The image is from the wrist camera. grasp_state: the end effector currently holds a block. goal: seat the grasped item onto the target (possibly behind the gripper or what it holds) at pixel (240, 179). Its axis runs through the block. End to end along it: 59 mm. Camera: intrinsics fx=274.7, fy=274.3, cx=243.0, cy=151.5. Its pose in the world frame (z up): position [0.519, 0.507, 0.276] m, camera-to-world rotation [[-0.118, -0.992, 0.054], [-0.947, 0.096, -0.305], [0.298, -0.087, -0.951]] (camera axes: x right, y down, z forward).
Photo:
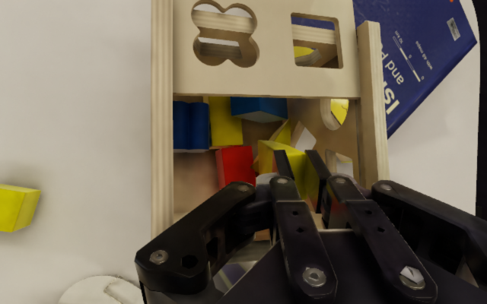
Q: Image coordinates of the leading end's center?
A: [266, 156]

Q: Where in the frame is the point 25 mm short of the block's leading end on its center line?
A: [277, 164]

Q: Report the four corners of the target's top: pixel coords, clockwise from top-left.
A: [221, 148], [252, 145], [260, 210], [229, 216]

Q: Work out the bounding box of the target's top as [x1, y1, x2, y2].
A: [221, 145, 260, 216]

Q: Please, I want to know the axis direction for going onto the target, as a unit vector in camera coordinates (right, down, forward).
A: [-0.30, 0.09, 0.95]

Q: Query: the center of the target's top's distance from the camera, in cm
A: 24.4 cm

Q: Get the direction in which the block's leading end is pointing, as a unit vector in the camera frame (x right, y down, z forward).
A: [-0.24, -0.20, 0.95]

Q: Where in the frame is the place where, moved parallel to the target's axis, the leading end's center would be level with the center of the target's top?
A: [254, 158]

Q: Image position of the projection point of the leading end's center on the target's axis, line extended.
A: [250, 180]

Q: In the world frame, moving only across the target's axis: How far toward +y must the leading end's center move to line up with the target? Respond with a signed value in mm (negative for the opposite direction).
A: 15

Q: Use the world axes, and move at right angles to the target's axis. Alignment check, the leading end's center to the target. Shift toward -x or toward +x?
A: -x

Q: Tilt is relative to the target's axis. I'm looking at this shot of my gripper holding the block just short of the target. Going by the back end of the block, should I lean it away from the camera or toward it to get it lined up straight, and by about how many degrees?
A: Away from the camera, 4°

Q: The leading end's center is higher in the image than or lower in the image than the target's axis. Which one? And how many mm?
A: Higher, 18 mm

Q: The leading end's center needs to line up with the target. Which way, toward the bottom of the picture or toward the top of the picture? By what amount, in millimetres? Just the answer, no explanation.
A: Down, 18 mm

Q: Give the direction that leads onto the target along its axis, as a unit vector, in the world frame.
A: [0.00, 0.00, -1.00]

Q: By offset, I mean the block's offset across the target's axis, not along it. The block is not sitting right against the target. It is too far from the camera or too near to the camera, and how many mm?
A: Too far from the camera, by 15 mm.

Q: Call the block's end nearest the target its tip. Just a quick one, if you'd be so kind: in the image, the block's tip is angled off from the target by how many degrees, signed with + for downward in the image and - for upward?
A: -16°

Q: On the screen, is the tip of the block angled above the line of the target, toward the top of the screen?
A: Yes

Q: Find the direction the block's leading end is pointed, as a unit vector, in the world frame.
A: [0.27, -0.08, -0.96]

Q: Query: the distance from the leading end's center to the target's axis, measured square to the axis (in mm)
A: 23 mm
